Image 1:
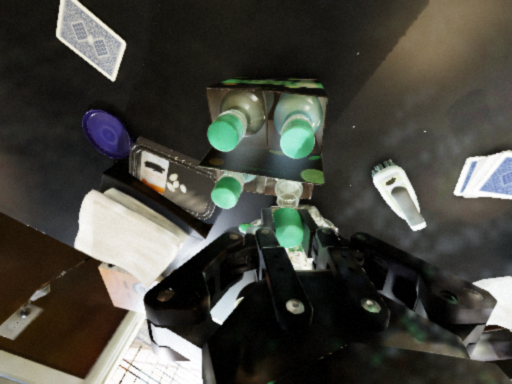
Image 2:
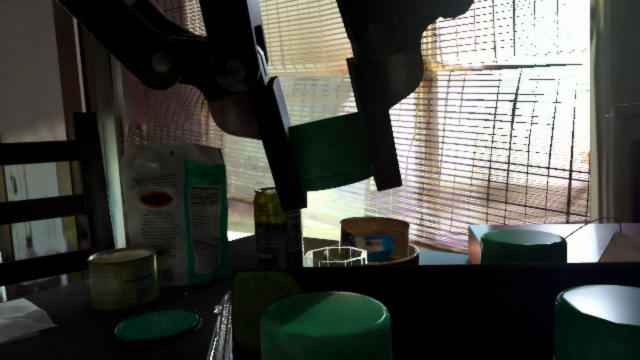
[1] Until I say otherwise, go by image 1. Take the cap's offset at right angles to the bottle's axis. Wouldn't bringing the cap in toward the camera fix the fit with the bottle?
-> Yes
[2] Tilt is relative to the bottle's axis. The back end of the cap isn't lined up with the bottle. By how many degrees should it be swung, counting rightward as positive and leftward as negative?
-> -10°
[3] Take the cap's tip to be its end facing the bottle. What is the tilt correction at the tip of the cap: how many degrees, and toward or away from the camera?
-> 3° toward the camera
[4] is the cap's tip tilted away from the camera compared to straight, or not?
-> yes
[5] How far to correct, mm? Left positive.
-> -1.3 mm
